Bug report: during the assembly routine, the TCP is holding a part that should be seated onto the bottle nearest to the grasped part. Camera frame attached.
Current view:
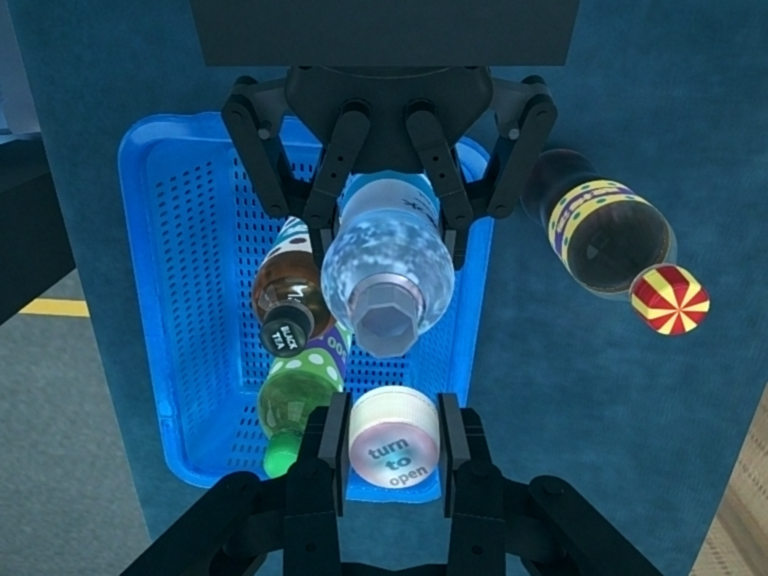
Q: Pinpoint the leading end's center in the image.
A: (394, 421)
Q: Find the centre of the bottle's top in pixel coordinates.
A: (385, 331)
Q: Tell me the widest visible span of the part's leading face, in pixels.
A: 90
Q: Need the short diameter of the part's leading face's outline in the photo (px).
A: 70
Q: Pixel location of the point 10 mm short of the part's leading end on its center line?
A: (394, 441)
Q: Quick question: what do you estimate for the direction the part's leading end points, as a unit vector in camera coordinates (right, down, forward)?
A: [0.02, -0.44, 0.90]
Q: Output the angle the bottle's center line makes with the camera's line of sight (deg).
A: 31
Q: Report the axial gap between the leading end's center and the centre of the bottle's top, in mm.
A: 29.1
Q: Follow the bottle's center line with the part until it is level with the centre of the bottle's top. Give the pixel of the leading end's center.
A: (394, 372)
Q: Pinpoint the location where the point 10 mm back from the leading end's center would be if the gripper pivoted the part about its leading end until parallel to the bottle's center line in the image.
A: (394, 442)
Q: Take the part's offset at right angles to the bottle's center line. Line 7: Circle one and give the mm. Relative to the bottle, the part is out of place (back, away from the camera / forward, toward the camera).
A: Back, away from the camera, 18.9 mm
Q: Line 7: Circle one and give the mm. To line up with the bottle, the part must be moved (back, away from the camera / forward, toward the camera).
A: Forward, toward the camera, 18.9 mm
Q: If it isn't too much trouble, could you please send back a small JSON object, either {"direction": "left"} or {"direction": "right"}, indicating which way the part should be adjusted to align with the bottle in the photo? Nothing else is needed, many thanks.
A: {"direction": "left"}
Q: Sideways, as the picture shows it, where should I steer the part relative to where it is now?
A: Further left
